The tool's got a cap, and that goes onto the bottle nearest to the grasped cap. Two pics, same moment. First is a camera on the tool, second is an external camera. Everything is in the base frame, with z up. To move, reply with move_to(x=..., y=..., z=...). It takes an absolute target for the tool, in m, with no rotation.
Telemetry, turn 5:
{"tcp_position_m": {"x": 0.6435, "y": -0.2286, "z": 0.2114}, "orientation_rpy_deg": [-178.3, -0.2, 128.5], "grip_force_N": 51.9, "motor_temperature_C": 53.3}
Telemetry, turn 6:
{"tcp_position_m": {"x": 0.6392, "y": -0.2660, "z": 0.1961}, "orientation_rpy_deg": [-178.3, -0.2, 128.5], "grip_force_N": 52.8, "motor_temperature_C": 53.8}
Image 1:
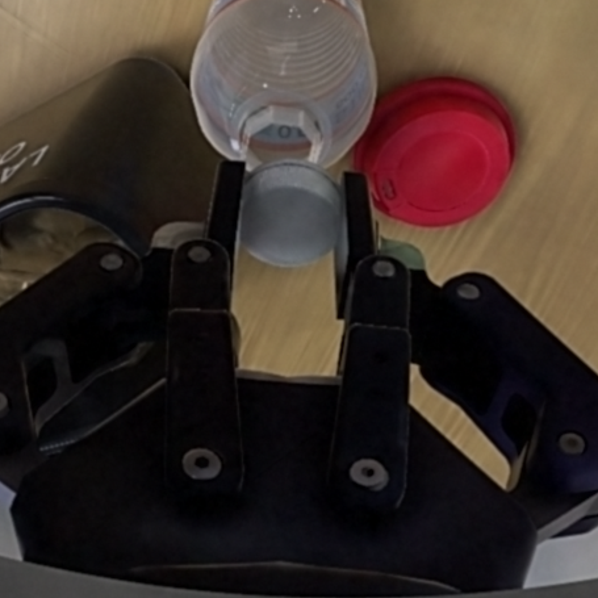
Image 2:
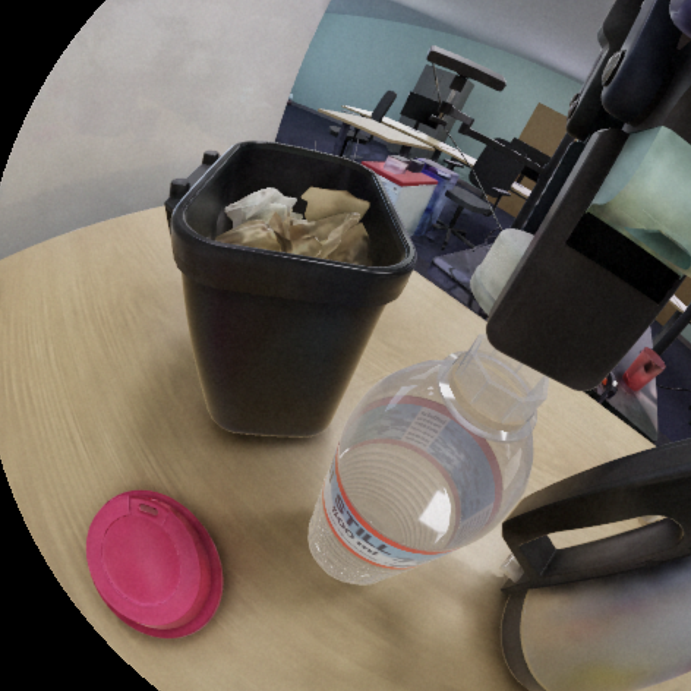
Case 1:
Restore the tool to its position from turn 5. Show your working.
Now at {"x": 0.6392, "y": -0.2660, "z": 0.1961}
Move by {"x": 0.0043, "y": 0.0374, "z": 0.0153}
x: 0.6392 + 0.0043 = 0.6435
y: -0.2660 + 0.0374 = -0.2286
z: 0.1961 + 0.0153 = 0.2114
=> move_to(x=0.6435, y=-0.2286, z=0.2114)

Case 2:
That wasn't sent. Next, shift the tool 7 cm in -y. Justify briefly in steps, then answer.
Now at {"x": 0.6392, "y": -0.2660, "z": 0.1961}
Move by {"x": 0.0000, "y": -0.0700, "z": 0.0000}
x: 0.6392 + 0.0000 = 0.6392
y: -0.2660 - 0.0700 = -0.3360
z: 0.1961 + 0.0000 = 0.1961
=> move_to(x=0.6392, y=-0.3360, z=0.1961)
